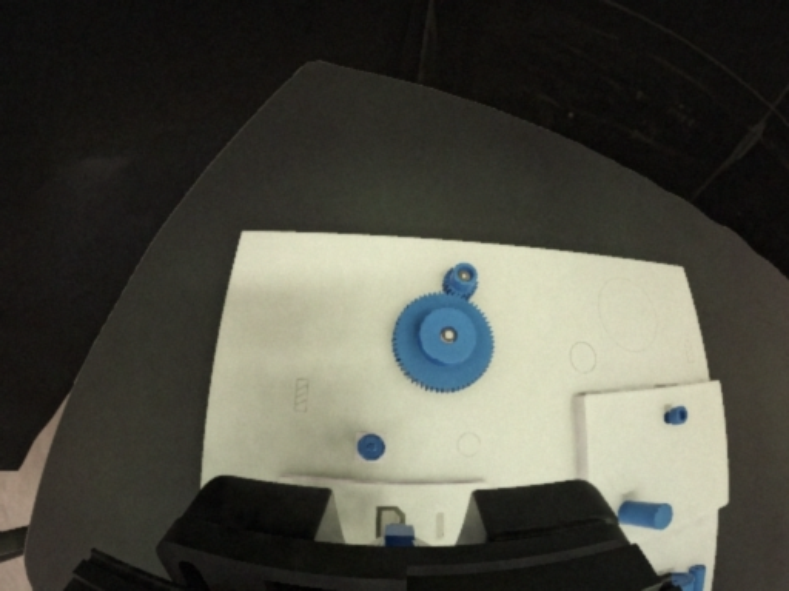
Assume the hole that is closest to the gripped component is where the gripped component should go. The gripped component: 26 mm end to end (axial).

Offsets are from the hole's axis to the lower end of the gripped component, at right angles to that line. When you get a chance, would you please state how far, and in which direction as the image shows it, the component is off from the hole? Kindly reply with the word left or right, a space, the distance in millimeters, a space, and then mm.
right 2.1 mm

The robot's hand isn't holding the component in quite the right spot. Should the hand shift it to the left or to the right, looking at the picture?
It should shift it to the left.
